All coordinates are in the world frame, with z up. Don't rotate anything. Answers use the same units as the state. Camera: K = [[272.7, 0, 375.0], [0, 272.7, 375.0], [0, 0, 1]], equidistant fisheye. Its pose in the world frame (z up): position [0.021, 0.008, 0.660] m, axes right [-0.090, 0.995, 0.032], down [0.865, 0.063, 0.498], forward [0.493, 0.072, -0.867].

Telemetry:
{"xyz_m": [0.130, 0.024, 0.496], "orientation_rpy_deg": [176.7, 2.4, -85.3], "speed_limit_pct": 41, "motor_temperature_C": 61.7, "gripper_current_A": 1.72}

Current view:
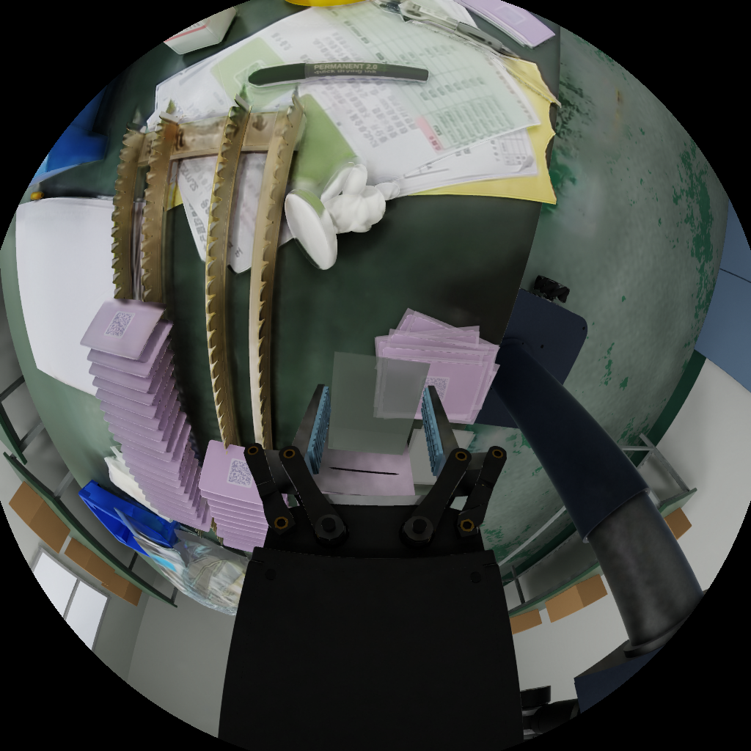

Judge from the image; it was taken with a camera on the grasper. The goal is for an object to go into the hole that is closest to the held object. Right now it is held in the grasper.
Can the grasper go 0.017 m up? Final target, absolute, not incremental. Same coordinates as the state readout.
[0.130, 0.024, 0.513]
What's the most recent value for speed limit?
41%
